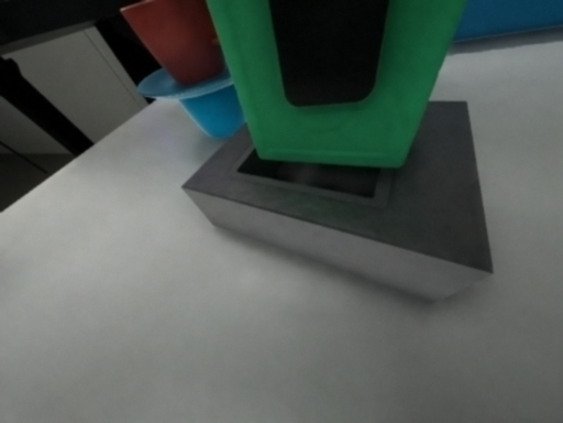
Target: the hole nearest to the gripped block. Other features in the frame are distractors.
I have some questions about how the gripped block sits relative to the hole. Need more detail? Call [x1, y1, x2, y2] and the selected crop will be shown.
[170, 0, 480, 310]
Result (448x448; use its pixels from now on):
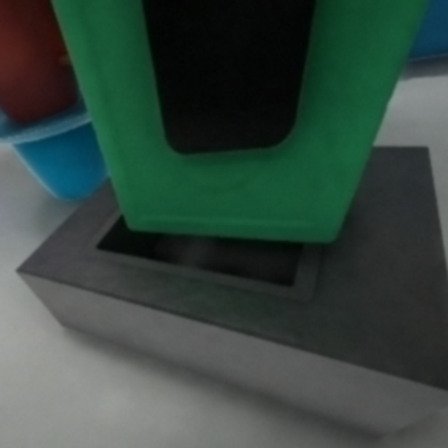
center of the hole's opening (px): [214, 203]
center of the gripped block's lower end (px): [236, 184]
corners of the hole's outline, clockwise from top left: [168, 158], [327, 161], [297, 288], [93, 248]
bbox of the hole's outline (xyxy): [93, 158, 327, 288]
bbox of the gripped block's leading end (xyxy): [126, 141, 336, 247]
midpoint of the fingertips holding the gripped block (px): [246, 108]
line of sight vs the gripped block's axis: 61 degrees
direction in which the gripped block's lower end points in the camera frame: [0.20, 0.62, 0.76]
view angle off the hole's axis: 58 degrees
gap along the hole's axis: 2 mm
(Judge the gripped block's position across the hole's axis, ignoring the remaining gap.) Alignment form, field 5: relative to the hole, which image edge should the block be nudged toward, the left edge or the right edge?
Left edge
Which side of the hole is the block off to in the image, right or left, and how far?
Right, 7 mm
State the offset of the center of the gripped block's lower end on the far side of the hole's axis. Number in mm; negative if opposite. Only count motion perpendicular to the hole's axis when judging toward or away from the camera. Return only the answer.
6
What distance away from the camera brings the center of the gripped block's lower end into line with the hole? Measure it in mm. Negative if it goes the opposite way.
-6
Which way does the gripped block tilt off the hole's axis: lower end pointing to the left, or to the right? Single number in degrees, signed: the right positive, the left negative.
1
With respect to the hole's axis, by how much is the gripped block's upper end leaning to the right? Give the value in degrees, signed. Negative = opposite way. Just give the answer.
-1
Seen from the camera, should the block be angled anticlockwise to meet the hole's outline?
No
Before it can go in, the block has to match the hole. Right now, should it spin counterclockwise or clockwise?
clockwise
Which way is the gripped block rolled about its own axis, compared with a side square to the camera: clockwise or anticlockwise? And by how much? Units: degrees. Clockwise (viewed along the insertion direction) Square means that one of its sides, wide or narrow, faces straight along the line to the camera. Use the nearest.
11 degrees clockwise
